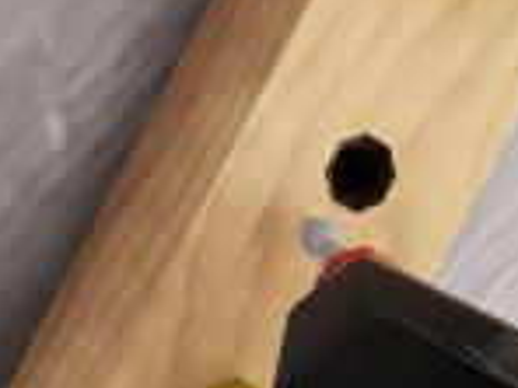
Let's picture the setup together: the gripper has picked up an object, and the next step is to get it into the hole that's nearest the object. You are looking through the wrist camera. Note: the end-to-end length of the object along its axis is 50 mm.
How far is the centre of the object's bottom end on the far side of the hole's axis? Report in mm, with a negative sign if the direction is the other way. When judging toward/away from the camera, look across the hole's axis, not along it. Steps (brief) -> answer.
Leading end at (307, 222), hole at (360, 173)
Gap along the axis ≈ 2.3 mm
Pushed straight in, it lands at (298, 218)
Its miss has a component of 41.4 px closer to the camera
Scale that way ≈ 7.57 px/mm
Offset = 41.4 / 7.57 = 5.5 mm
So: -5.5

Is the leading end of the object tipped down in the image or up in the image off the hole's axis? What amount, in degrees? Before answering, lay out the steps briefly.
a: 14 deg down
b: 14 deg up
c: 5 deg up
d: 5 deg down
Leading end at (307, 222)
10 mm back along its center line: (335, 258)
If it were straight, that would be at (349, 240)
The difference has a component of 22.3 px down in the image
At about 9.19 px/mm, that's 22.3 / 9.19 = 2.4 mm
Its back end leans asin(2.4 / 10) = 14° that way, so its leading end points up in the image
So: b

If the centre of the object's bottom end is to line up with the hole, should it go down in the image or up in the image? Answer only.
up
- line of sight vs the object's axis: 29 deg
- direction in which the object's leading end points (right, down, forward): [-0.36, -0.44, 0.82]
